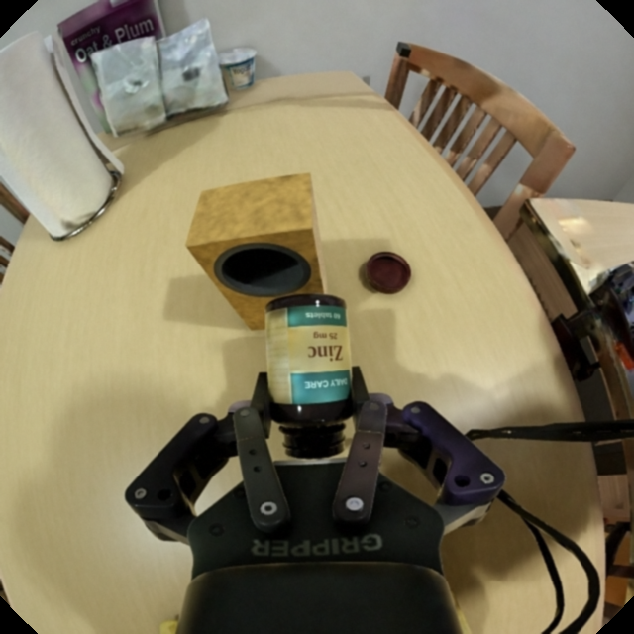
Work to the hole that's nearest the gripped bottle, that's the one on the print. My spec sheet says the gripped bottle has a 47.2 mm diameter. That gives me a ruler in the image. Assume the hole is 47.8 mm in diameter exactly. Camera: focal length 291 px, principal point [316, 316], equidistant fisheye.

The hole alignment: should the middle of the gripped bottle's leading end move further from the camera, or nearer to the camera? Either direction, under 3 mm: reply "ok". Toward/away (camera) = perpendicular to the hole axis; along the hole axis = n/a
Nearer

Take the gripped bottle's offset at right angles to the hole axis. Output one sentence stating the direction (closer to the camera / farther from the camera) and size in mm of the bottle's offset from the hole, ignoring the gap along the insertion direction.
The bottle is 7.1 mm farther from the camera.

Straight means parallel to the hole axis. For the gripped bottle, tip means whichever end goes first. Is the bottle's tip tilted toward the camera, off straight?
Yes.

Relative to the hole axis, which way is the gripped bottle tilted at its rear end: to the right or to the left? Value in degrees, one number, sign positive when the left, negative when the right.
-3

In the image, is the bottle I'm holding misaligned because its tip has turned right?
No
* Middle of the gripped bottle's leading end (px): [305, 302]
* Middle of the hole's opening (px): [262, 273]
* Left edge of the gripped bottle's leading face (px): [266, 303]
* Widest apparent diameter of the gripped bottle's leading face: 78 px
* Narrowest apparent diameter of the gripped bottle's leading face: 17 px
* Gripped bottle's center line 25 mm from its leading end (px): [308, 345]
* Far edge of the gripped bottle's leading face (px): [302, 309]
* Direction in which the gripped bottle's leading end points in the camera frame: [-0.06, -0.98, 0.16]
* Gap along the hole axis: 1.45 cm
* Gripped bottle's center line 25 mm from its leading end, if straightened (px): [306, 342]
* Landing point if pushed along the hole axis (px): [305, 281]
